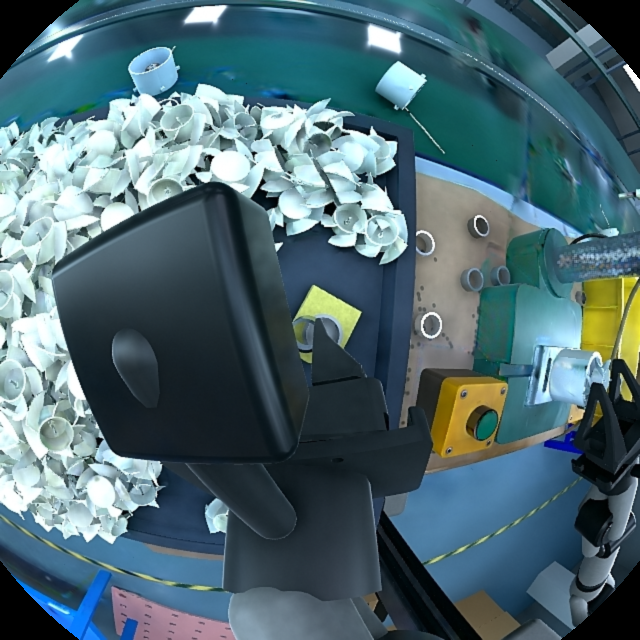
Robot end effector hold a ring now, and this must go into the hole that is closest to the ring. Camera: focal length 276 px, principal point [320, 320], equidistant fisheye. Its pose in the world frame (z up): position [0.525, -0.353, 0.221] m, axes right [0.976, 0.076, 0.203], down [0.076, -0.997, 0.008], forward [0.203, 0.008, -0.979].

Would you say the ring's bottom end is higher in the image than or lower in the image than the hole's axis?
Higher
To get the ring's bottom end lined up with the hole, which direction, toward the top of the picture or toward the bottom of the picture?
Down
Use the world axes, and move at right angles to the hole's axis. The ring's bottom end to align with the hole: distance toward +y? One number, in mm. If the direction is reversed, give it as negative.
-1.6
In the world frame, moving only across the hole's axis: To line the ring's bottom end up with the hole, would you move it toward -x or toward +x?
+x
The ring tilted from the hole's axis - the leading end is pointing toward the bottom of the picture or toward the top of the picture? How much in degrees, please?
Up, 11°
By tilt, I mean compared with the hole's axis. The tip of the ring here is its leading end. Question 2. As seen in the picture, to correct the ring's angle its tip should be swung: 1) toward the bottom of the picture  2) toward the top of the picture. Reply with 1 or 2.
1
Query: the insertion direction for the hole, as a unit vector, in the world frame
[0.00, 0.00, -1.00]
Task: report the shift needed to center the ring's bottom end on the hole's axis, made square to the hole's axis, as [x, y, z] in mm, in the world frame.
[12.9, -1.6, 0.0]
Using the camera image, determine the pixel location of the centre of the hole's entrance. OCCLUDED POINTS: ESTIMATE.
[322, 334]
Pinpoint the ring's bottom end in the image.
[307, 331]
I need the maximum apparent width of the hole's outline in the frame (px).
34 px
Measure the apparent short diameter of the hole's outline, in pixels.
33 px
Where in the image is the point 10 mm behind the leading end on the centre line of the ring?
[305, 335]
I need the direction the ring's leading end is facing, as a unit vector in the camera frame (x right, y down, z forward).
[0.11, -0.20, 0.97]
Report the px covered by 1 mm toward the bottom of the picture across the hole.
1.4
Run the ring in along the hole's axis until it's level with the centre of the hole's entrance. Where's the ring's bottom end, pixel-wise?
[305, 331]
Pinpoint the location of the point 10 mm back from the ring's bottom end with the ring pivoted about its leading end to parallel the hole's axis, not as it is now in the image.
[309, 332]
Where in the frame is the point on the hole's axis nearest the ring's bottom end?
[325, 335]
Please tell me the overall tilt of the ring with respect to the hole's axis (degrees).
21°
